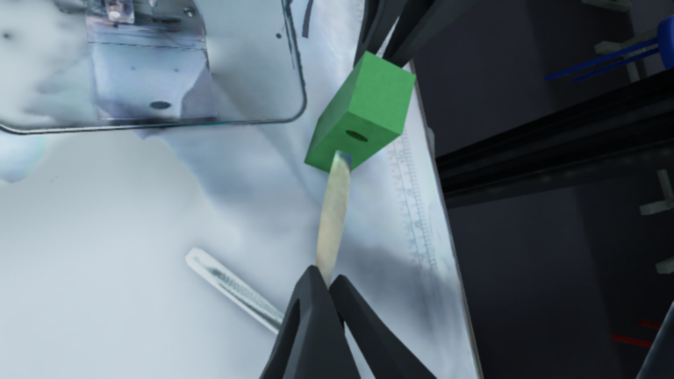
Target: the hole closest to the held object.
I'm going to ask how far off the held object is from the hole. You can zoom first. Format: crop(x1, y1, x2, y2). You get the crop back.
crop(270, 90, 420, 240)
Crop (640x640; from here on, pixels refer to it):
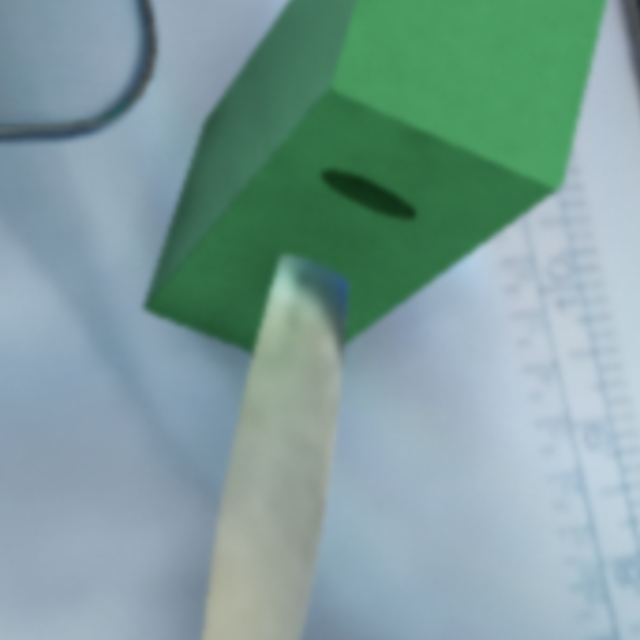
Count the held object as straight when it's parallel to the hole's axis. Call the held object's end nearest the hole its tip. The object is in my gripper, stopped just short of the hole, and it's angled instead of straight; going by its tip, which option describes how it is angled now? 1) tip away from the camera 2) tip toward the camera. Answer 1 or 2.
1
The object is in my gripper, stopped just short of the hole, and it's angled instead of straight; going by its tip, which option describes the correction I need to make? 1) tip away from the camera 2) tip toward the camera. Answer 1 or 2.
2
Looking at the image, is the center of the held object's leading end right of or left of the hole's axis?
Left
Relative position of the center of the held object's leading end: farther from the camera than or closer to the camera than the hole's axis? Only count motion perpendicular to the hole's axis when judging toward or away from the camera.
Farther
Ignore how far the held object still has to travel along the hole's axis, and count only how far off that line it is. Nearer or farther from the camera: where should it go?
nearer
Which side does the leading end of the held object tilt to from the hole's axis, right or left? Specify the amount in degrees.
Left, 5°
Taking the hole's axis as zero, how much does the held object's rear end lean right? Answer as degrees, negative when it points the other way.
5
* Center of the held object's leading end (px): (315, 272)
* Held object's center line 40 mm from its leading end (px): (263, 561)
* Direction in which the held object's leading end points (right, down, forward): [0.15, -0.85, 0.50]
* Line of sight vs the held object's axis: 54°
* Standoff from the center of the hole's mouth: 10.1 mm
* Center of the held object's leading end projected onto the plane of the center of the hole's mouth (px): (335, 202)
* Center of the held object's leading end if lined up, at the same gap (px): (348, 266)
